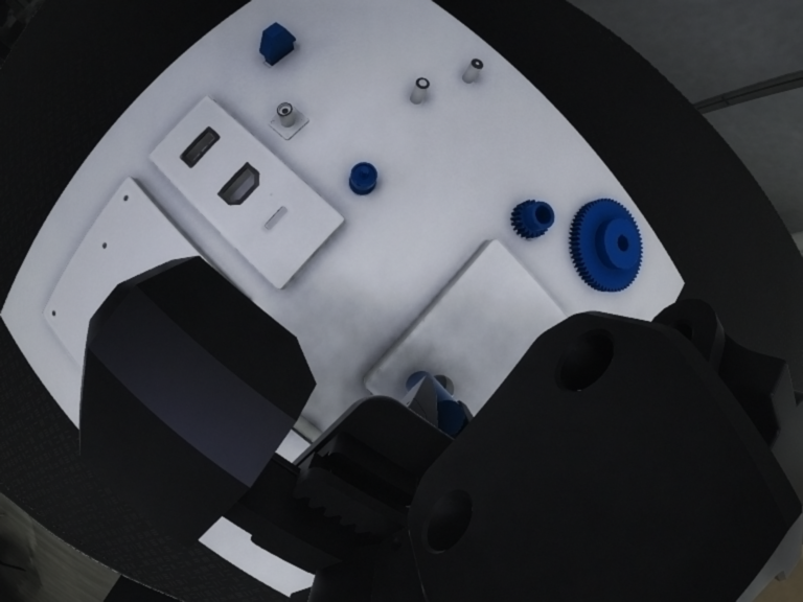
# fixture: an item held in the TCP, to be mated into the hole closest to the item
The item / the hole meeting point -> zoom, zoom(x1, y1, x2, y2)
zoom(370, 340, 480, 450)
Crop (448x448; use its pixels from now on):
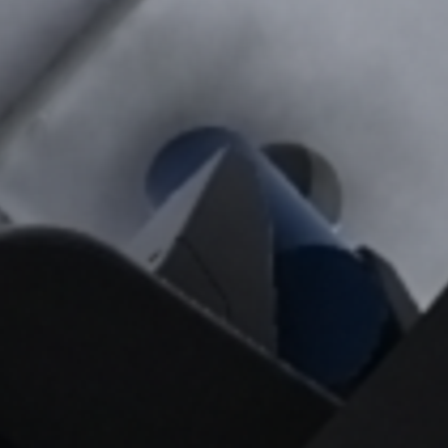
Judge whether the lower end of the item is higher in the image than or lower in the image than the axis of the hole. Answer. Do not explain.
Higher
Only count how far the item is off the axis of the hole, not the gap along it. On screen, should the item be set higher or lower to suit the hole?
lower
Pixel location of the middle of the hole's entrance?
(279, 205)
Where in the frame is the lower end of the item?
(206, 185)
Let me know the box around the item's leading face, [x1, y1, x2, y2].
[145, 126, 267, 244]
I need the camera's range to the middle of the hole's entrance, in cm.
19.1 cm
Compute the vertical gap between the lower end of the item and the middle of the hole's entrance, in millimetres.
0.7
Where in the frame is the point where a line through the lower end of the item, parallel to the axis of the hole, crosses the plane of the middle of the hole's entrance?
(205, 184)
